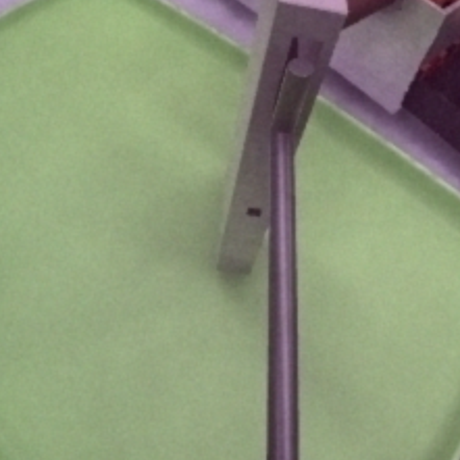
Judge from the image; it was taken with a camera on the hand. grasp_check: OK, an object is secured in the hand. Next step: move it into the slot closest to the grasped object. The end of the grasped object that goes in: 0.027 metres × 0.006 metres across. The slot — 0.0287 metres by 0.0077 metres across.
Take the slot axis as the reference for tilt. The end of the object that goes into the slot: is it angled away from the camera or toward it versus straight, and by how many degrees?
Toward the camera, 3°

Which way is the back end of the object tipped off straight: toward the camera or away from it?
The back end is tipped away from the camera.

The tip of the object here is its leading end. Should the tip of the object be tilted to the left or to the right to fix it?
The tip should be tilted to the right.

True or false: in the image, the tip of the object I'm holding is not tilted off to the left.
False

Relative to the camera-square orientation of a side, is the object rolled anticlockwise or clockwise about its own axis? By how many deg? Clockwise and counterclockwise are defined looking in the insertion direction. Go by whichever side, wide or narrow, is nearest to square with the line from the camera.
12 degrees clockwise

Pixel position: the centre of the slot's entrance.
(295, 81)

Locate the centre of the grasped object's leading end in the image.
(289, 96)

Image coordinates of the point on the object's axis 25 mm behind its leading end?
(291, 179)

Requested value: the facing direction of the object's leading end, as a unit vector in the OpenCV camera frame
[0.01, -0.85, 0.53]

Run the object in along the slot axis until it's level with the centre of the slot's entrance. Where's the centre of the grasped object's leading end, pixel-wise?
(289, 80)
